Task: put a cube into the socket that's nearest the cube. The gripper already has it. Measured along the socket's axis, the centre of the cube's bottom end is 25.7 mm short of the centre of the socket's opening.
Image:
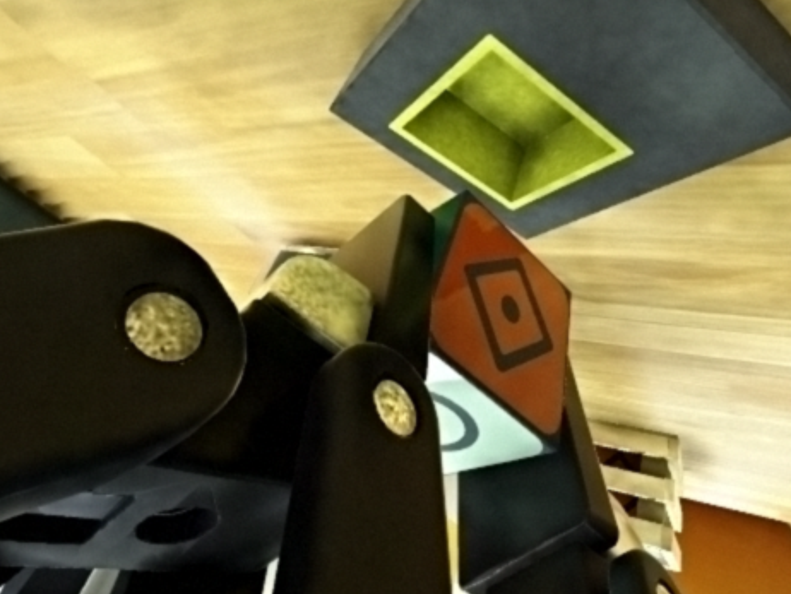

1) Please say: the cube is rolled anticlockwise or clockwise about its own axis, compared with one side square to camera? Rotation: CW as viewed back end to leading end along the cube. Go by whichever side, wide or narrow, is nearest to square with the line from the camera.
clockwise
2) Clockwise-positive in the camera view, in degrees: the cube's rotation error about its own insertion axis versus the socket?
6°
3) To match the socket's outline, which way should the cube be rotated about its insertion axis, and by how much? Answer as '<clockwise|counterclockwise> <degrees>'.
counterclockwise 6
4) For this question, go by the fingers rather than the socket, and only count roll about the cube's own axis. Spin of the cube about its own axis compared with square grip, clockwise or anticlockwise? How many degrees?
0°
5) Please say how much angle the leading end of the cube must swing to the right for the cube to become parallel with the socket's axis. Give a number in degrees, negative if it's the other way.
0
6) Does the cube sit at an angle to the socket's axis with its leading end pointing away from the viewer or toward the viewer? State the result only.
away
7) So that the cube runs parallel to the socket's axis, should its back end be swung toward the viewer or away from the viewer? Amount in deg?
away, 16°
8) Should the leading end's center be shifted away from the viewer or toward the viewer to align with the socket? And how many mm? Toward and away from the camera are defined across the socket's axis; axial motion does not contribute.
toward, 10.4 mm
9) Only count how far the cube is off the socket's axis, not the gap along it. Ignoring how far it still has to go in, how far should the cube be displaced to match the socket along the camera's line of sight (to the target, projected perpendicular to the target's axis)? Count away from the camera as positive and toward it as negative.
-10.4 mm
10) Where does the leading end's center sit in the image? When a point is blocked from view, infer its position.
[463, 271]
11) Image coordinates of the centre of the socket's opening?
[502, 138]
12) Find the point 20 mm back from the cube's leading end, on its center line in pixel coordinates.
[436, 364]
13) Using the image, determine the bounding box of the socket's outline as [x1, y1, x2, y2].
[401, 49, 617, 202]
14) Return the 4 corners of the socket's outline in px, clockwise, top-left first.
[401, 127], [491, 49], [617, 151], [511, 202]
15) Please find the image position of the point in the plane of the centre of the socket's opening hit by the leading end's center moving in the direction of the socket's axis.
[494, 168]
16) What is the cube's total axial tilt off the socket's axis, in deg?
16°
